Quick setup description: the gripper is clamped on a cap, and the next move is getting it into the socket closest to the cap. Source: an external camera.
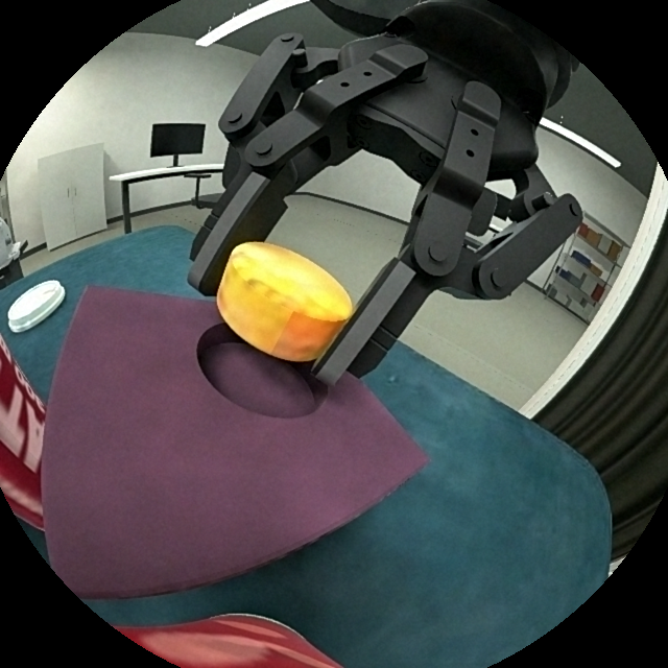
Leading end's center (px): (275, 316)
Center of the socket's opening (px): (265, 361)
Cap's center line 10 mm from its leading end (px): (288, 291)
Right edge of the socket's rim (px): (328, 388)
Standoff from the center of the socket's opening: 12.4 mm
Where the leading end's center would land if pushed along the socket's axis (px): (261, 347)
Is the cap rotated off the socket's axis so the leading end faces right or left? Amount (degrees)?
2.7 deg left
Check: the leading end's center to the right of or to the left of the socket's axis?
Left
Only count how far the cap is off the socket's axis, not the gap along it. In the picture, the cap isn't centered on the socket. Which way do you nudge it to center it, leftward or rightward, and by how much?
Rightward, 3.1 mm
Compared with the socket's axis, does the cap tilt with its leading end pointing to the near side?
No
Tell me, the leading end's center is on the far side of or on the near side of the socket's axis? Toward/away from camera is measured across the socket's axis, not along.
Far side
